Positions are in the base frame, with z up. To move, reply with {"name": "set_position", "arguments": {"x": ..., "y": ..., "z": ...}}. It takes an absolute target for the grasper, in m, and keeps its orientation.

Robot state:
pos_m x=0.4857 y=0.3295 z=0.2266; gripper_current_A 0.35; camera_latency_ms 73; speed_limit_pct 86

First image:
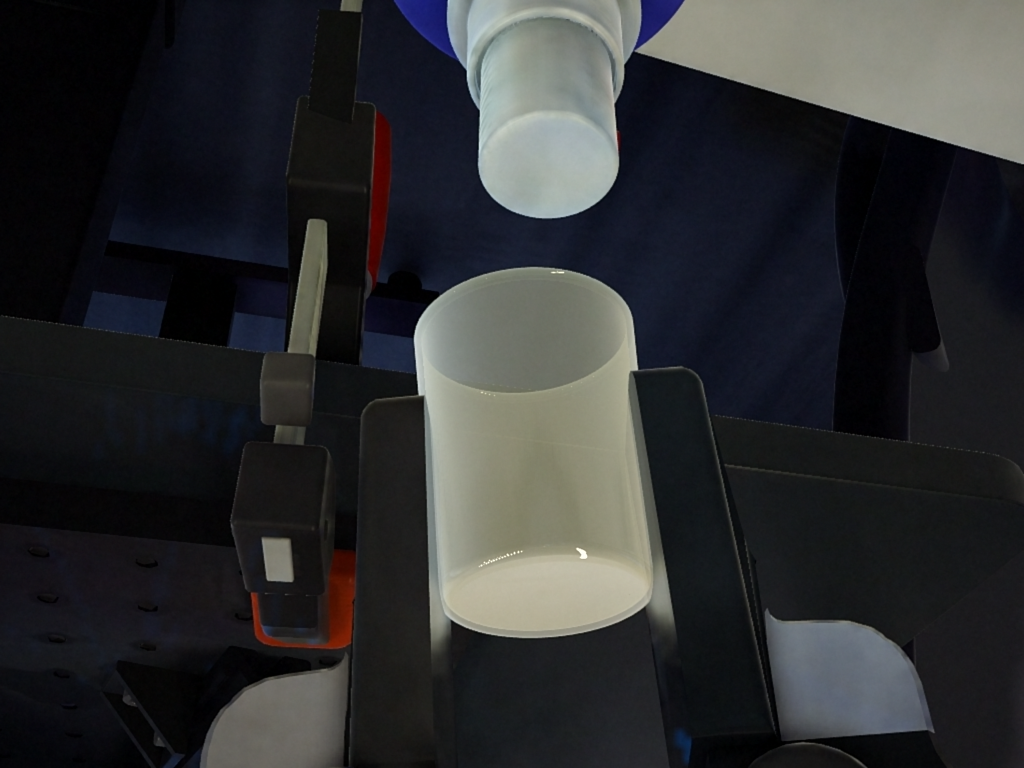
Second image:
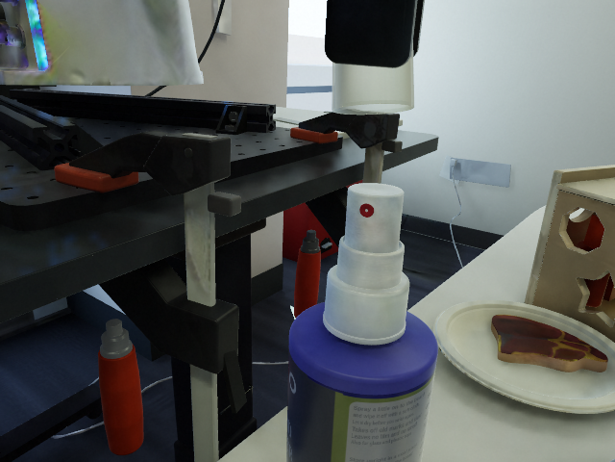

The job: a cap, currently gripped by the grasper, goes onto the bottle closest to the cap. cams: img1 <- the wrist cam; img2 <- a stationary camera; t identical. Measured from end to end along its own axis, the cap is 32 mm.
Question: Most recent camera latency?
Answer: 73 ms
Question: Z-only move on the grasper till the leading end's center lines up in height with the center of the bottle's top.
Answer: {"name": "set_position", "arguments": {"x": 0.4857, "y": 0.3295, "z": 0.2032}}
